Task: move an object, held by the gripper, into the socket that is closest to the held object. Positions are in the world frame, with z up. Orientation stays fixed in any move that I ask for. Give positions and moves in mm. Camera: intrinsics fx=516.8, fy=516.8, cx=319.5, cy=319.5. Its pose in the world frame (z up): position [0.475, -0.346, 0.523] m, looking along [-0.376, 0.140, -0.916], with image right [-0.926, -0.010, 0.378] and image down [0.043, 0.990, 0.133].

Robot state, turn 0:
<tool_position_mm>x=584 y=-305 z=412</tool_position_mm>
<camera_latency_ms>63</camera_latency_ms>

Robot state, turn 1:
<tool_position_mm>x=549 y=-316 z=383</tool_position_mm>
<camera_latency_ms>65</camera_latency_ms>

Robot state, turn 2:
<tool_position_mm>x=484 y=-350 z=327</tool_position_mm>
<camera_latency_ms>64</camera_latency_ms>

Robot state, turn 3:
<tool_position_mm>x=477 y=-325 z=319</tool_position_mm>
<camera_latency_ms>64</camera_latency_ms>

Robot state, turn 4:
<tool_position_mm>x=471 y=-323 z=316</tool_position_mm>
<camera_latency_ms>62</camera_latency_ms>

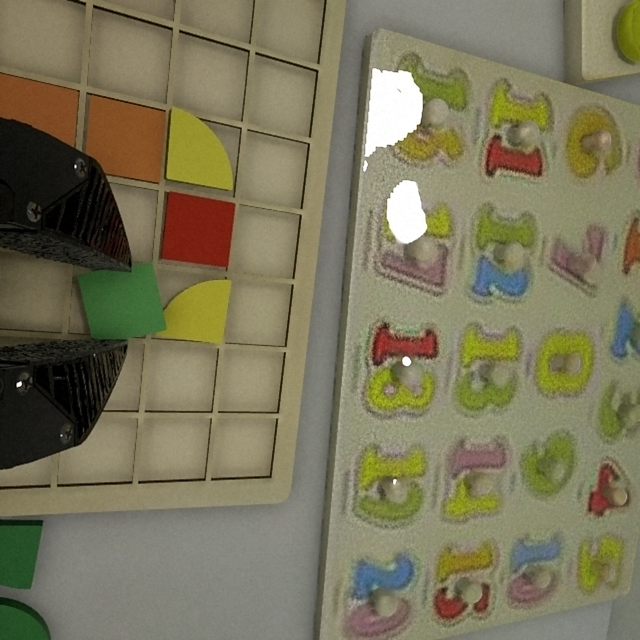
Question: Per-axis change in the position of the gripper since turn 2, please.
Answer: x=-13 y=27 z=-11
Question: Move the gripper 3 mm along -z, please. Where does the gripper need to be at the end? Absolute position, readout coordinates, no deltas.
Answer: x=471 y=-323 z=313
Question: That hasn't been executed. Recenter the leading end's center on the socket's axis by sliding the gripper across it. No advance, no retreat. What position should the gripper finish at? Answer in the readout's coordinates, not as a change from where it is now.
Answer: x=475 y=-324 z=316
